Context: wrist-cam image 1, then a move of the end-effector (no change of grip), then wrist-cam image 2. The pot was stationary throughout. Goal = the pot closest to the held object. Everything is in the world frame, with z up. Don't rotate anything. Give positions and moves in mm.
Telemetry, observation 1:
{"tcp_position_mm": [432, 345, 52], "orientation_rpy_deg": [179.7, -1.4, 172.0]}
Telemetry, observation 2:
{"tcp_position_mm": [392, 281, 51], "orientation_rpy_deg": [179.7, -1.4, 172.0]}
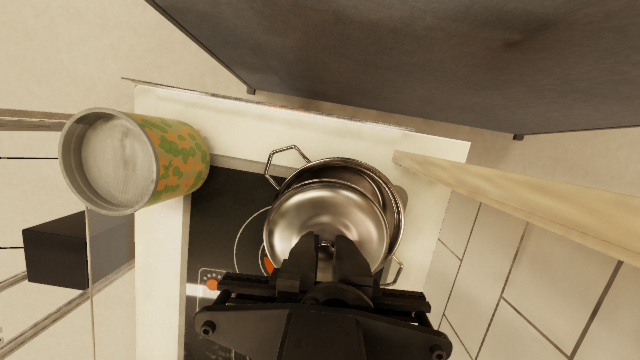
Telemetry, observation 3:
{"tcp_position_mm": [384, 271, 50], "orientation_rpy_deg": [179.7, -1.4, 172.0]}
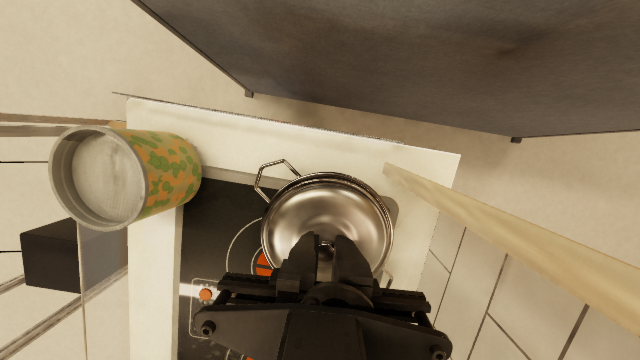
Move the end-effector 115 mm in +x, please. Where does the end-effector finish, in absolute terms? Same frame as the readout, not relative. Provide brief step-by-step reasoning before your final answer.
Now at [384, 271, 50]
Move by [115, 0, 0]
x: 384 + 115 = 499
y: 271 + 0 = 271
z: 50 + 0 = 50
Answer: [499, 271, 50]
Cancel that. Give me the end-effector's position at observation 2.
[392, 281, 51]
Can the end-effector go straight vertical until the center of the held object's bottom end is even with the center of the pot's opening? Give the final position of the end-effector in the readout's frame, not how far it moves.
[384, 271, 45]
